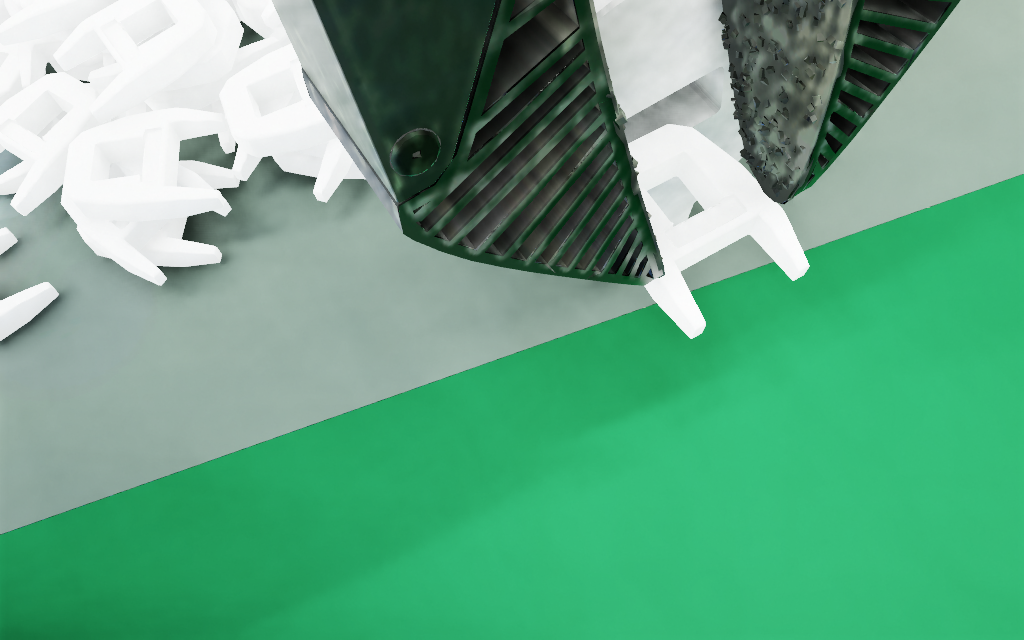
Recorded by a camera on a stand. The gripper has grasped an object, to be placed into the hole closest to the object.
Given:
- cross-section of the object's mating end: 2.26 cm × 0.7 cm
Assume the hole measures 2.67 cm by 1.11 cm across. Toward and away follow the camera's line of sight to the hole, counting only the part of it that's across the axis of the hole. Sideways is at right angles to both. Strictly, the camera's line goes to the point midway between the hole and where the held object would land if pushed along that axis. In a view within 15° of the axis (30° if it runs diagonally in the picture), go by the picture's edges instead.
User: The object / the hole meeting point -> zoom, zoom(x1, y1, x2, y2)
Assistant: zoom(460, 0, 820, 360)
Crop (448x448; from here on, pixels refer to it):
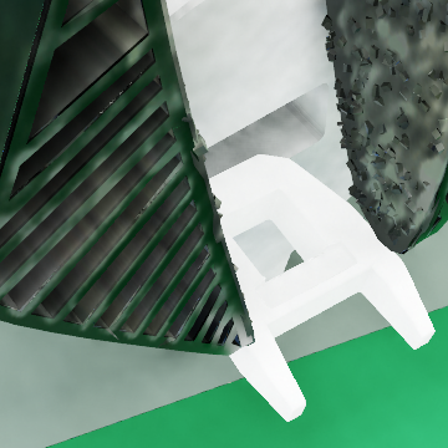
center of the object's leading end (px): (218, 185)
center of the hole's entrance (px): (239, 159)
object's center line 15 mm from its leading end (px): (289, 275)
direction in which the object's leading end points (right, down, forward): [-0.52, -0.78, 0.35]
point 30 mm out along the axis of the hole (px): (389, 326)
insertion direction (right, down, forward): [-0.50, -0.73, 0.46]
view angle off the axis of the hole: 59°
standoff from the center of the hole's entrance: 2.0 mm
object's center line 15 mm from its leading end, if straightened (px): (289, 267)
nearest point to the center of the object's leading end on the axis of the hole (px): (248, 169)
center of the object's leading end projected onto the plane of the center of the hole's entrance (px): (209, 175)
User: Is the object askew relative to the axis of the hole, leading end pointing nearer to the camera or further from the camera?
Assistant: nearer
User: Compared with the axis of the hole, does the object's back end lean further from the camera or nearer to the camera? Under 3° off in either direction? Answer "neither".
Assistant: further
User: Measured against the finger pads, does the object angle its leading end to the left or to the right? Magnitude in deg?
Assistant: 1° left
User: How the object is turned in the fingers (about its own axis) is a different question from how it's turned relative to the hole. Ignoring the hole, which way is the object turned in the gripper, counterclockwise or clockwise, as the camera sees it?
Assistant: It's turned clockwise in the gripper.
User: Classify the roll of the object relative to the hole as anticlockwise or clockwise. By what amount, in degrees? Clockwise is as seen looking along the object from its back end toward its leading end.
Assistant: 7° clockwise
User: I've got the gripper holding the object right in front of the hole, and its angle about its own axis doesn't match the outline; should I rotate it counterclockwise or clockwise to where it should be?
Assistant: Rotate it 7° counterclockwise.
